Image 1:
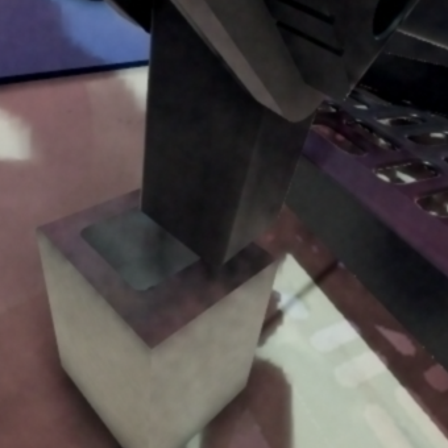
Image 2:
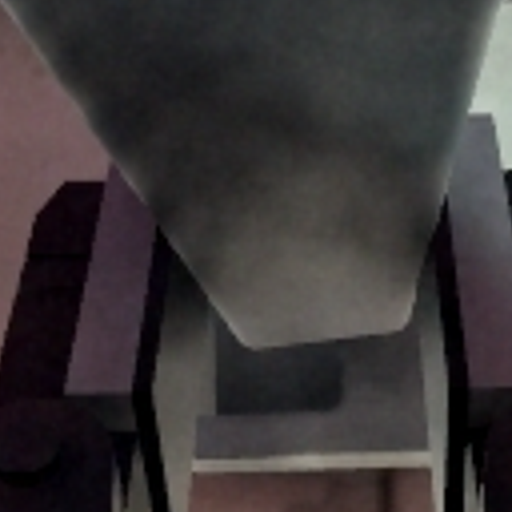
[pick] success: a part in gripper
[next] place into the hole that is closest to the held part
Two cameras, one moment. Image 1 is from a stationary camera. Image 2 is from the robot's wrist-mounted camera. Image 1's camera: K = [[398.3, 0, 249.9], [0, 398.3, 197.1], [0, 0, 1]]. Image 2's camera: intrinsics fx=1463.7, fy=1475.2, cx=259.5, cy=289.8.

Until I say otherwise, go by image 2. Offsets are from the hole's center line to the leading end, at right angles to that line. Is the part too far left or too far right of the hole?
right
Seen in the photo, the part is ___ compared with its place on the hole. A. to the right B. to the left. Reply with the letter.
A
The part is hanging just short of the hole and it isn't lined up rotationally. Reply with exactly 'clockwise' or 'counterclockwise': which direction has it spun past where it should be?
counterclockwise
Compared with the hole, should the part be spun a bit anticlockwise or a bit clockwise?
clockwise
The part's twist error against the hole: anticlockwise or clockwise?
The twist error is anticlockwise.
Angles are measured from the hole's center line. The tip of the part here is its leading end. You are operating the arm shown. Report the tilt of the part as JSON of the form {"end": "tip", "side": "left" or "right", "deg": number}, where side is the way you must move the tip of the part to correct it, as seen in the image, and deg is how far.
{"end": "tip", "side": "right", "deg": 5}
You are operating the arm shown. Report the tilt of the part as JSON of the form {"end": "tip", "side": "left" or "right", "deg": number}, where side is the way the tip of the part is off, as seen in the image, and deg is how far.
{"end": "tip", "side": "left", "deg": 5}
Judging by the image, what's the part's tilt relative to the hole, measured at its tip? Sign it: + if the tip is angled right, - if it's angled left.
-5°
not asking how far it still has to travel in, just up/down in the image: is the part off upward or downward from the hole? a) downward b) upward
b
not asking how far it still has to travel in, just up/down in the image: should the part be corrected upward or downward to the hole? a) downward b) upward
a
